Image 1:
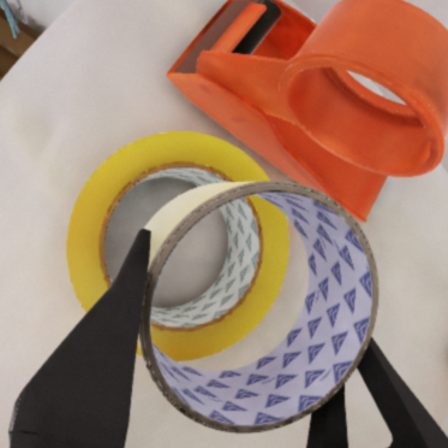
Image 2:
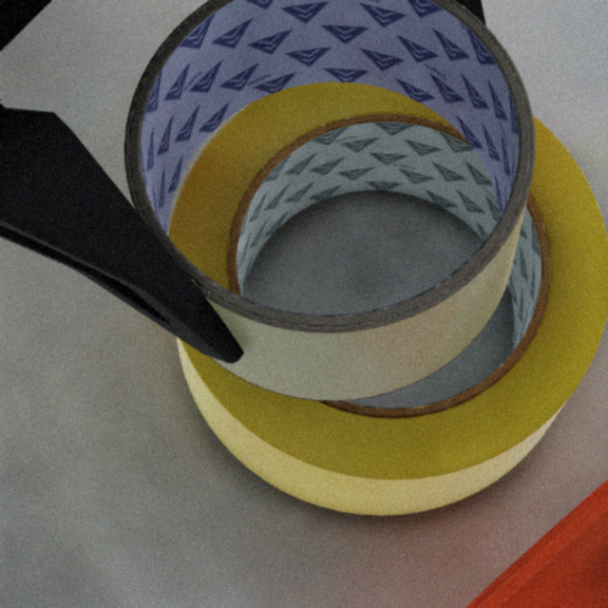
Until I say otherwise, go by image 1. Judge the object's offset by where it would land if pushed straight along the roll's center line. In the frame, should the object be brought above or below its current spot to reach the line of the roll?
Above
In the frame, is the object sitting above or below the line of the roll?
Below
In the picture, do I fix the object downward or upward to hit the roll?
Fix it upward in the picture.
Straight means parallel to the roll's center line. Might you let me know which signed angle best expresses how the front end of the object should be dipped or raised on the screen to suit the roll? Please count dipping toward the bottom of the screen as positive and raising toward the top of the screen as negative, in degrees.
+4°
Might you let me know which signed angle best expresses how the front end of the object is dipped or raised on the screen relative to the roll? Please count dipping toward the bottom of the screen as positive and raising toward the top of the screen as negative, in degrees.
-4°
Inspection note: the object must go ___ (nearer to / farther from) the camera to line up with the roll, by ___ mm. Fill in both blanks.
Nearer to, 13.3 mm
